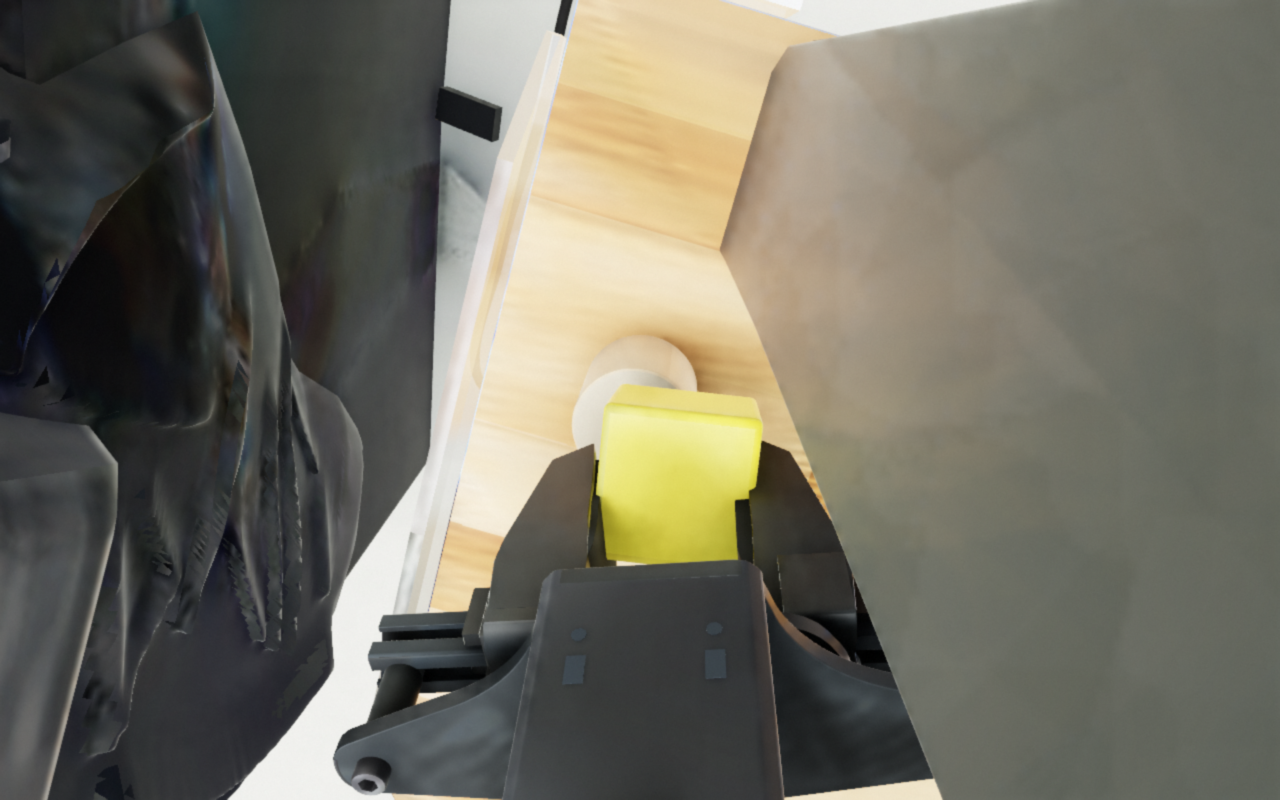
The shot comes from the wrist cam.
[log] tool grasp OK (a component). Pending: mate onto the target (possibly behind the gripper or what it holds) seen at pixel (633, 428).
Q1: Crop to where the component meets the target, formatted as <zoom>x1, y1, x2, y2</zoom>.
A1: <zoom>430, 210, 870, 650</zoom>
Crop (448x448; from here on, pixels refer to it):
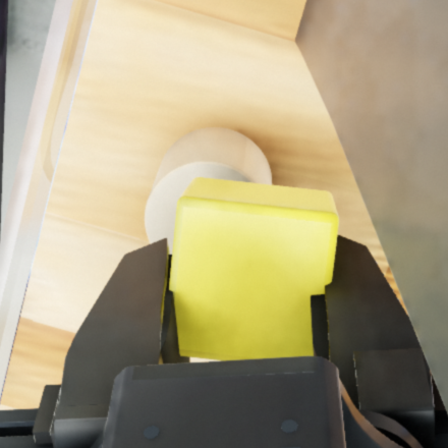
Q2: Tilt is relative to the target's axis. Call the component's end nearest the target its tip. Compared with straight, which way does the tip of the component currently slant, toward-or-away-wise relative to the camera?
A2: Away from the camera
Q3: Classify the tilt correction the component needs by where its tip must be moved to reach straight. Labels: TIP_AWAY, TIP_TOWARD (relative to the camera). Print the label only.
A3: TIP_TOWARD
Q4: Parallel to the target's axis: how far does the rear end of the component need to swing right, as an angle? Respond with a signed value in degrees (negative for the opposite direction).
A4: +2
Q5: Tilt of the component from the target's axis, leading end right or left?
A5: right
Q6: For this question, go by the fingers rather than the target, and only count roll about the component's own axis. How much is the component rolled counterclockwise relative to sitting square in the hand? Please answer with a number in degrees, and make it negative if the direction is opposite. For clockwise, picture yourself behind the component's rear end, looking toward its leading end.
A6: -10
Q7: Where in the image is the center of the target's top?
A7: (207, 222)
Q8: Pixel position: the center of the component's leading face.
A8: (255, 253)
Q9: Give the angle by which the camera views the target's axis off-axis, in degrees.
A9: 21°
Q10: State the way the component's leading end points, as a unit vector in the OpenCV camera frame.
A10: [0.08, -0.15, 0.98]
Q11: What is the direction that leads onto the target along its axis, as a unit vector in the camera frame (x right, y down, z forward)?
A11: [0.06, -0.33, 0.94]
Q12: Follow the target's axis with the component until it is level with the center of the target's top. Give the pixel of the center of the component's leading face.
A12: (256, 226)
